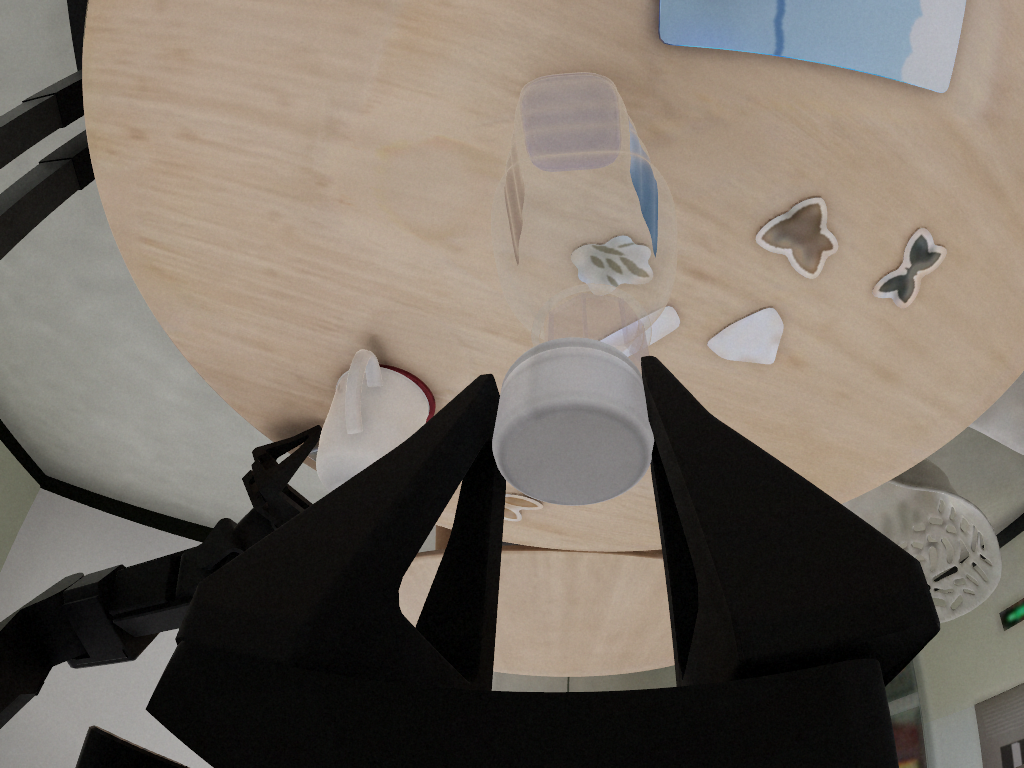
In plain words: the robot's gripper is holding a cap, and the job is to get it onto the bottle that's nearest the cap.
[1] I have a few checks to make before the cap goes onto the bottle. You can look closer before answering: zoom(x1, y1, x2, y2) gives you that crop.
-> zoom(400, 200, 710, 510)
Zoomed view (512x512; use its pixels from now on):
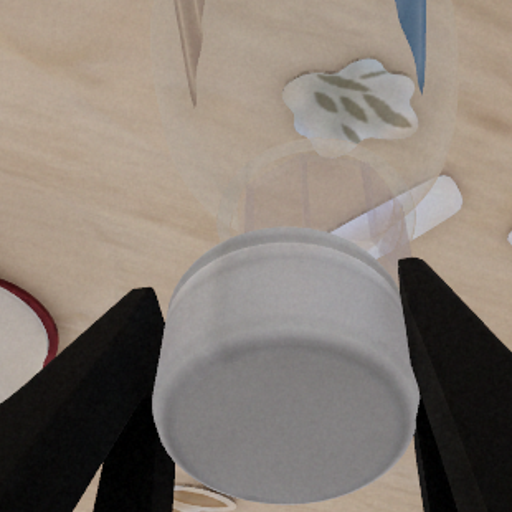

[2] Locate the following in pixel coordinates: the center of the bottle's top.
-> (324, 294)

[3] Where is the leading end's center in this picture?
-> (286, 314)

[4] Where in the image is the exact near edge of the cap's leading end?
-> (280, 220)

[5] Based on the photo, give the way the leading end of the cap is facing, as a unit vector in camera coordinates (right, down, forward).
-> [0.09, -0.64, 0.76]

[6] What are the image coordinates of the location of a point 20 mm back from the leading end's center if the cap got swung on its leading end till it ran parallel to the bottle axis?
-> (288, 434)

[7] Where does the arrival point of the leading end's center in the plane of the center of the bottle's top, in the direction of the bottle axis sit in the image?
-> (285, 275)

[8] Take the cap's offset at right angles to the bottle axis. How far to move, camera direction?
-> 4.2 mm away from the camera.

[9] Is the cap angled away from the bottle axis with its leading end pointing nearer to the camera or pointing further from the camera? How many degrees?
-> Further, 7 deg

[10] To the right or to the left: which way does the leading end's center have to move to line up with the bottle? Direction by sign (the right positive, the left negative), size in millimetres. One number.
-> 5.5

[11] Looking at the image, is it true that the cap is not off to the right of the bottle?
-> Yes
